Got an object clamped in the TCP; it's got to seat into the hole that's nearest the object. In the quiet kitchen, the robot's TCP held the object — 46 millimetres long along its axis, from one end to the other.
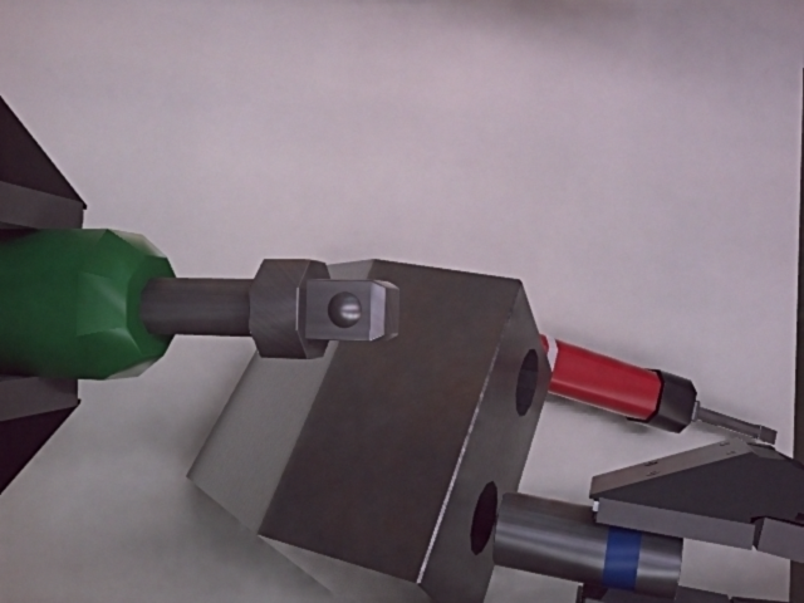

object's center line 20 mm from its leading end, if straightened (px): (573, 546)
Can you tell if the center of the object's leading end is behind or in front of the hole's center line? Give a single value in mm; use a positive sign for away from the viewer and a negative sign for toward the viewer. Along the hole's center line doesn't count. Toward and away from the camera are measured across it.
-4.5
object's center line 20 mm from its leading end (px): (575, 541)
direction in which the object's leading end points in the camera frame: [-0.96, -0.13, 0.26]
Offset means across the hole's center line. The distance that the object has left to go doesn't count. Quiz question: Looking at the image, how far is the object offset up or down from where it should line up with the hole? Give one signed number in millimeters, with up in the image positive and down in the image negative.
-1.3 mm
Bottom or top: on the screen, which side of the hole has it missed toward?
bottom
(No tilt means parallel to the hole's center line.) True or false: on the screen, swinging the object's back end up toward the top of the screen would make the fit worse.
True
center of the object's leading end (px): (500, 527)
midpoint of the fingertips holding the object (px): (596, 547)
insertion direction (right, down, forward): [-0.90, -0.14, 0.42]
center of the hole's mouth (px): (484, 518)
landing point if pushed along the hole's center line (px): (478, 521)
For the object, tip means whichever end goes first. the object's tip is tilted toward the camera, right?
yes
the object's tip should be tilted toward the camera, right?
no
